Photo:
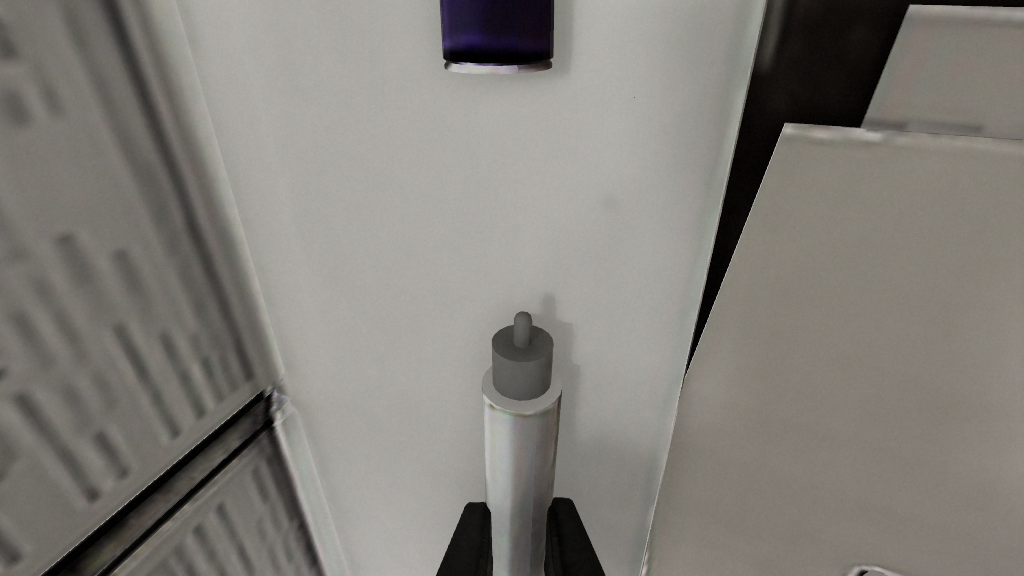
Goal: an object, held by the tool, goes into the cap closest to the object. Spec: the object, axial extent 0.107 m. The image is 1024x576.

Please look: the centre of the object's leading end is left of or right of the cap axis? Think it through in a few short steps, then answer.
Leading end at (523, 312), cap at (498, 66)
Gap along the axis ≈ 32.2 mm
Pushed straight in, it lands at (524, 71)
Its miss has a component of 25.8 px right
Scale that way ≈ 8.67 px/mm
Offset = 25.8 / 8.67 = 3.0 mm
Final answer: right
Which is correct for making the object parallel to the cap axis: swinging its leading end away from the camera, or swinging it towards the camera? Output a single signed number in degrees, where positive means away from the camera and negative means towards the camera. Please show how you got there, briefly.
Leading end at (523, 312)
50 mm back along its center line: (518, 522)
If it were straight, that would be at (522, 527)
The difference has a component of 4.6 px away from the camera
At about 4.67 px/mm, that's 4.6 / 4.67 = 1.0 mm
Its rear end leans asin(1.0 / 50) = 1° that way, so its leading end points towards the camera
Final answer: 1
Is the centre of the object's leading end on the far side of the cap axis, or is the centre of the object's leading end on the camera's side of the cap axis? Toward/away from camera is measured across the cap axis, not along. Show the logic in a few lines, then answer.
Leading end at (523, 312), cap at (498, 66)
Gap along the axis ≈ 32.2 mm
Pushed straight in, it lands at (524, 71)
Its miss has a component of 4.5 px towards the camera
Scale that way ≈ 1.1 px/mm
Offset = 4.5 / 1.1 = 4.1 mm
Final answer: camera's side
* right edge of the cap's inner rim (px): (543, 66)
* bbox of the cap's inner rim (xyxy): [453, 61, 543, 72]
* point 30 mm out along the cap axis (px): (502, 285)
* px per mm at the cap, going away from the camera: 1.1
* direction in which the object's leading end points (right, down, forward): [0.01, -0.85, -0.52]
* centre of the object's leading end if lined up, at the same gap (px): (502, 298)
